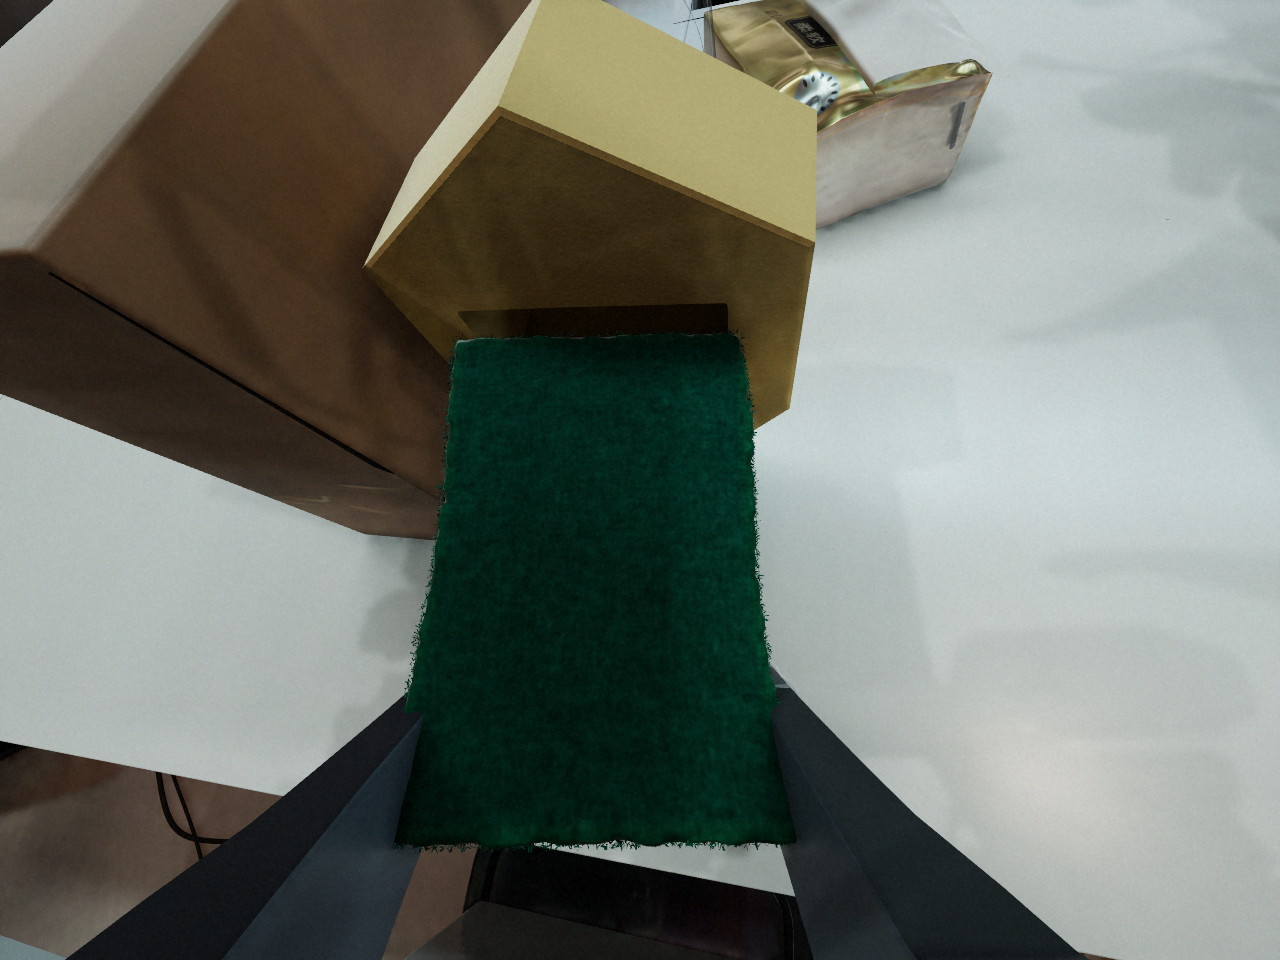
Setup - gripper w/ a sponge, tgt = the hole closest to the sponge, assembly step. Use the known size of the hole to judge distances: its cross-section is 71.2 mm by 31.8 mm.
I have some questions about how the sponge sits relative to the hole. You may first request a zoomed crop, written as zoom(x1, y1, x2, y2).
zoom(230, 100, 1010, 880)
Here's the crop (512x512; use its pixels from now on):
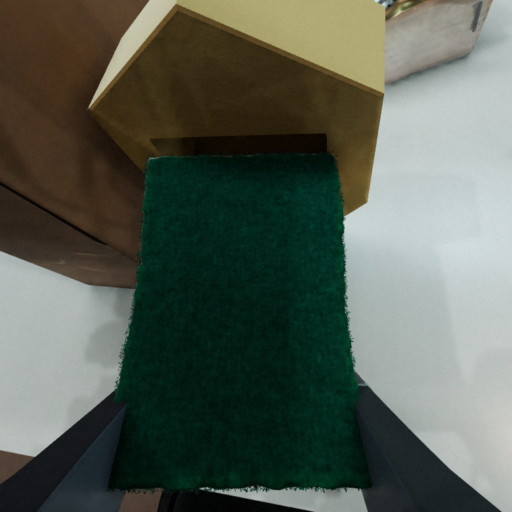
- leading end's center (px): (244, 174)
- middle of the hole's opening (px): (242, 162)
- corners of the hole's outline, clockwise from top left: (148, 138), (326, 132), (328, 185), (183, 184)
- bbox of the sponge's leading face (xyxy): [145, 147, 336, 195]
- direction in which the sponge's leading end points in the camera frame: [-0.01, -0.93, 0.37]
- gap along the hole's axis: 8 mm
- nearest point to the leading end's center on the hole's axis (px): (239, 177)
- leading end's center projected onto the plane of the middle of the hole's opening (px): (247, 158)
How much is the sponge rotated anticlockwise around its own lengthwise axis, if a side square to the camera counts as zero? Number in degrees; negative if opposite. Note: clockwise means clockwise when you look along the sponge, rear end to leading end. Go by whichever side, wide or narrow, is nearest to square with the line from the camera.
5.7
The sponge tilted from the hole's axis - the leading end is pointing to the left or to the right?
left
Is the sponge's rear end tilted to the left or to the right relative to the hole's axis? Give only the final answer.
right
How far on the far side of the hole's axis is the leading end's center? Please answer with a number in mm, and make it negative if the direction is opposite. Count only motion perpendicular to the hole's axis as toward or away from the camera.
-4
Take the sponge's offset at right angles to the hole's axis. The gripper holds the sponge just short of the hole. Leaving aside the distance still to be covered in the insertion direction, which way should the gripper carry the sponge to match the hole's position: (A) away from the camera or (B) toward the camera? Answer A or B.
A
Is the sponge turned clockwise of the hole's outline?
Yes.
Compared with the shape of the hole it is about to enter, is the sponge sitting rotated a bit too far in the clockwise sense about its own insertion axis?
Yes
